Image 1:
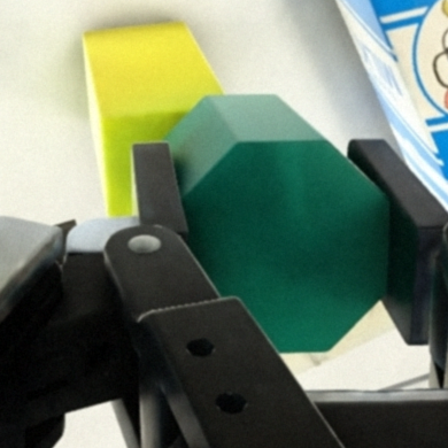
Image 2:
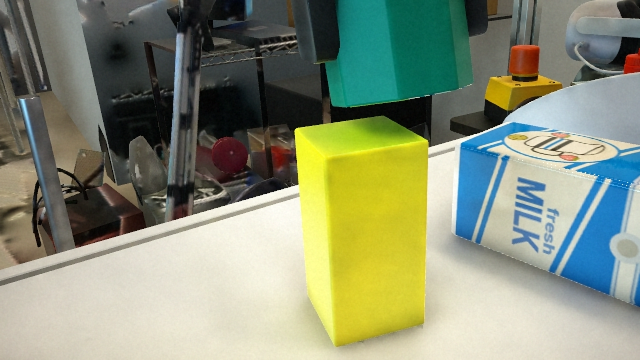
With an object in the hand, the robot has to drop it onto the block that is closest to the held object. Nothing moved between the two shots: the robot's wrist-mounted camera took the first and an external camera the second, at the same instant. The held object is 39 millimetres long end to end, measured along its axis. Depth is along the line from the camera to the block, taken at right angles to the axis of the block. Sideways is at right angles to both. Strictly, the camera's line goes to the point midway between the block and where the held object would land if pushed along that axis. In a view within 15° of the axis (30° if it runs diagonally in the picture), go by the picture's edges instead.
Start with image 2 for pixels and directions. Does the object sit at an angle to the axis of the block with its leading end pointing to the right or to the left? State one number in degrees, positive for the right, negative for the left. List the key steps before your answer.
Leading end at (401, 95)
20 mm back along its center line: (391, 23)
If it were straight, that would be at (401, 22)
The difference has a component of 9.7 px to the left
At about 3.7 px/mm, that's 9.7 / 3.7 = 2.6 mm
Its tail end leans asin(2.6 / 20) = 7° that way, so its leading end points to the right
So: 7
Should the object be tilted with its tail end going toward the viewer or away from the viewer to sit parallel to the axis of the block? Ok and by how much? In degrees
10° toward
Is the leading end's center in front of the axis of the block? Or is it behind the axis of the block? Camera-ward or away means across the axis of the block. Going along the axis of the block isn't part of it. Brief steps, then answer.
Image 2: leading end at (401, 95), block at (357, 133)
Image 1: leading end at (241, 180), block at (170, 171)
Let g be the gap along the axis, d the offset away from image 2's camera, and s the offset to the right in image 2
s ≈ 12.6 mm
In image 2 it looks 10.2 mm out along the axis: 0.96 g + 0.3 d - 0.01 s = 10.2
In image 1 it looks 6.5 mm out along the axis: 0.5 g - 0.69 d + 0.52 s = 6.5
Solving: g = 8.8 mm, d = 6.4 mm
So: behind
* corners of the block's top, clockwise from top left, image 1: (99, 119), (234, 104), (237, 220), (109, 235)
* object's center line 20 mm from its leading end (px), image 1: (260, 211)
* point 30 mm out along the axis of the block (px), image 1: (196, 247)
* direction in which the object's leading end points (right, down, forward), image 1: [-0.02, -0.14, 0.99]
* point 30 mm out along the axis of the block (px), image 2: (353, 22)
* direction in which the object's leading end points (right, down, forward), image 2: [0.17, 0.97, 0.19]
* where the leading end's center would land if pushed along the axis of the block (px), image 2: (401, 125)
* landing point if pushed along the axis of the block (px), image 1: (232, 160)
